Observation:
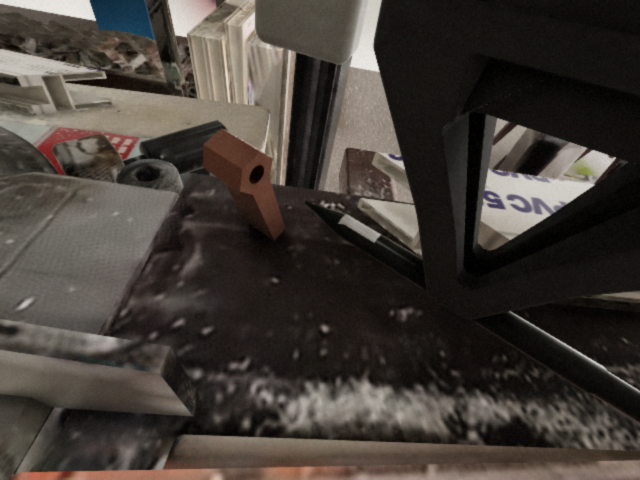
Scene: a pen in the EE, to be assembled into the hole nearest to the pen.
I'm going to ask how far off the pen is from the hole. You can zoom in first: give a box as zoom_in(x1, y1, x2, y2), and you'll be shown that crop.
zoom_in(240, 120, 380, 260)
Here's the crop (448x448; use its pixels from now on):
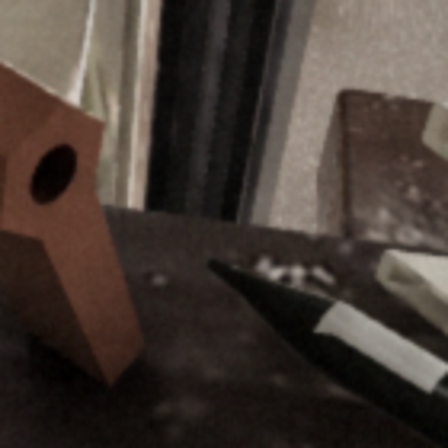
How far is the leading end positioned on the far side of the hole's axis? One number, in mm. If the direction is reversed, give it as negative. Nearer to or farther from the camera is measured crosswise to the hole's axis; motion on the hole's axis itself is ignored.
9
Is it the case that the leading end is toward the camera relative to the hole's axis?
no
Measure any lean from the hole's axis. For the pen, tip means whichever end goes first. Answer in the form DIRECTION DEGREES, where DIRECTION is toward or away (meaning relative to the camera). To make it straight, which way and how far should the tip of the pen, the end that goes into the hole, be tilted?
toward 4
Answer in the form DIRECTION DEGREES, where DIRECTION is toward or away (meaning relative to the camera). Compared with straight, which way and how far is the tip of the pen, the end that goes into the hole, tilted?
away 4
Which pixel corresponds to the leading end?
(210, 263)
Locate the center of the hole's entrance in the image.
(53, 174)
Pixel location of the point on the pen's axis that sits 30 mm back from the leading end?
(411, 387)
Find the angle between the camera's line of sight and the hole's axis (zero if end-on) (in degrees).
57°
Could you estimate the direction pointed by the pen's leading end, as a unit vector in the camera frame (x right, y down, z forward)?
[-0.78, -0.51, 0.36]
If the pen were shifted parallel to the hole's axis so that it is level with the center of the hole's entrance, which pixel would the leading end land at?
(93, 189)
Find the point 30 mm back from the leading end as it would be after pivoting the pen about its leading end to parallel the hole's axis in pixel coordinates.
(413, 391)
